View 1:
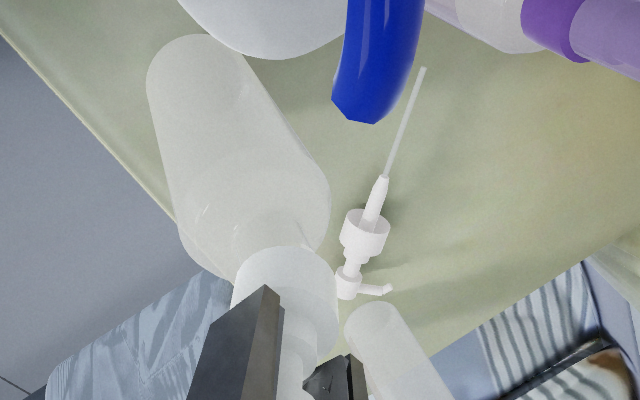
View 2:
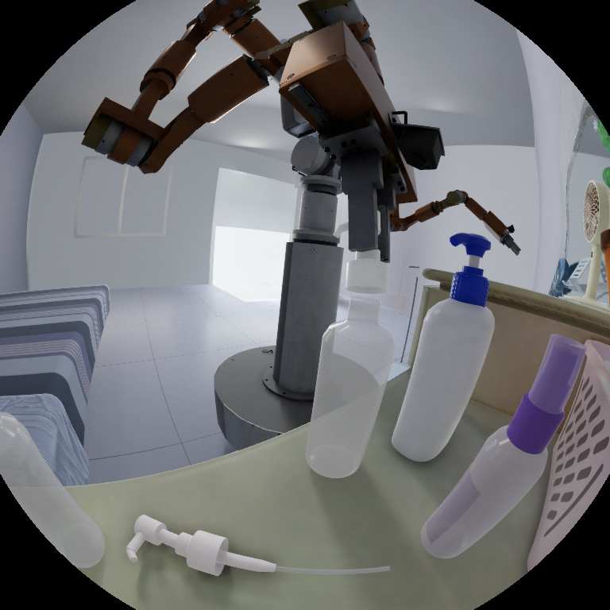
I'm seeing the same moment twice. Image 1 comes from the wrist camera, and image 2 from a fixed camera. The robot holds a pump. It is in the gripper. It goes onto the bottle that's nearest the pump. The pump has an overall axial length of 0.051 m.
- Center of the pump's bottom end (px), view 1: [286, 286]
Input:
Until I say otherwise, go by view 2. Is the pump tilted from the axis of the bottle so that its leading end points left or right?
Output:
Right
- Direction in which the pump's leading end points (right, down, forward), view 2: [-0.06, 0.99, -0.13]
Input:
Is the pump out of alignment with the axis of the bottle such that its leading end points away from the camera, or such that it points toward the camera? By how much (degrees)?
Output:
19 degrees toward
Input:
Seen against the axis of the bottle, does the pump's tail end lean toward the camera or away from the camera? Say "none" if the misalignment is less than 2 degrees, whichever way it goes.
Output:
Away
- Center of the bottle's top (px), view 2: [362, 321]
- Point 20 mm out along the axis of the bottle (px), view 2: [367, 288]
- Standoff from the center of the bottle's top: 19 mm
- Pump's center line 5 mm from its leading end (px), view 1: [284, 299]
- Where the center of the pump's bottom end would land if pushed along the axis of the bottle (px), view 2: [362, 321]
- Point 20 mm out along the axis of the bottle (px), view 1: [290, 289]
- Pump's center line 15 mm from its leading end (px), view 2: [366, 266]
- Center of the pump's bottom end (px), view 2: [366, 290]
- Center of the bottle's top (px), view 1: [269, 241]
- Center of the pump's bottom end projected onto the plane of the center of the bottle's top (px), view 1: [266, 242]
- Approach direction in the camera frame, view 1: [-0.33, -0.52, 0.78]
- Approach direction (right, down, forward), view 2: [-0.10, 0.97, 0.22]
